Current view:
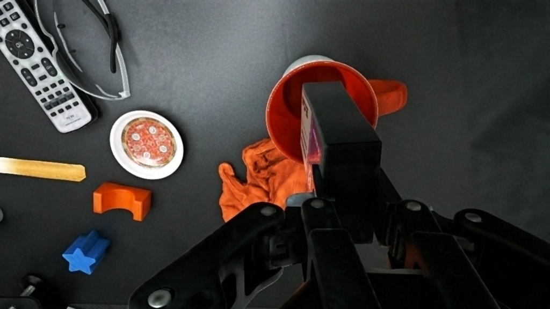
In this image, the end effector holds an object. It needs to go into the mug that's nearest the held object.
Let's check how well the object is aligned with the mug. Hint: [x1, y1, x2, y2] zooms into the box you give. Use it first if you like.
[220, 20, 460, 260]
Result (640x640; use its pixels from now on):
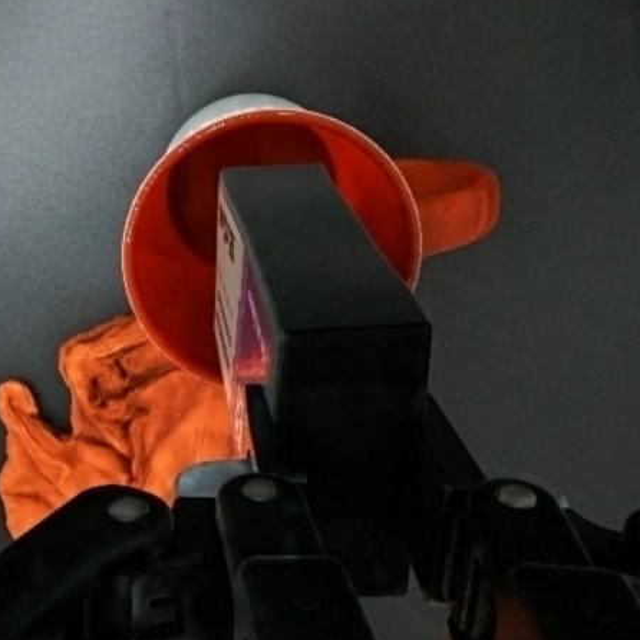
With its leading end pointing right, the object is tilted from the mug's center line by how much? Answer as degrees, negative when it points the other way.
-2
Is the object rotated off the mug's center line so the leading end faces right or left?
left
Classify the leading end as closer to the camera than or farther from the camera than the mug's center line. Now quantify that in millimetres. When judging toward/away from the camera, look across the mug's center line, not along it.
3.7 mm closer
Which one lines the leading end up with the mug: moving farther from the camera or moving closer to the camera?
farther
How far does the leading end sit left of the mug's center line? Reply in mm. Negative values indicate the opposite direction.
+0.7
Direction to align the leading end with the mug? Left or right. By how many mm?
0.7 mm right
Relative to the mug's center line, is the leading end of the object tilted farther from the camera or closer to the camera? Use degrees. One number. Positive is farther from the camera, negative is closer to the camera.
-1
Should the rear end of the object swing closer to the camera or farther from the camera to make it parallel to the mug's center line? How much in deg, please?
1 degree closer
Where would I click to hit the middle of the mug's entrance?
x=270, y=261
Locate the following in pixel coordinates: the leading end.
x=265, y=251
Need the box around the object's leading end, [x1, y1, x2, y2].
[212, 161, 322, 335]
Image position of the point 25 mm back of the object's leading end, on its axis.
x=275, y=278
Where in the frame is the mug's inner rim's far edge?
x=303, y=382
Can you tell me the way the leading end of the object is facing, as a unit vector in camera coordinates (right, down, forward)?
[0.01, -0.40, 0.92]
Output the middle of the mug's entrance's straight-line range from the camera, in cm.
27.7 cm
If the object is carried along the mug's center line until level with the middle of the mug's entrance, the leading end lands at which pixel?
x=265, y=251
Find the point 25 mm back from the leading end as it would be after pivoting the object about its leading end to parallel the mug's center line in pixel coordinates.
x=272, y=277
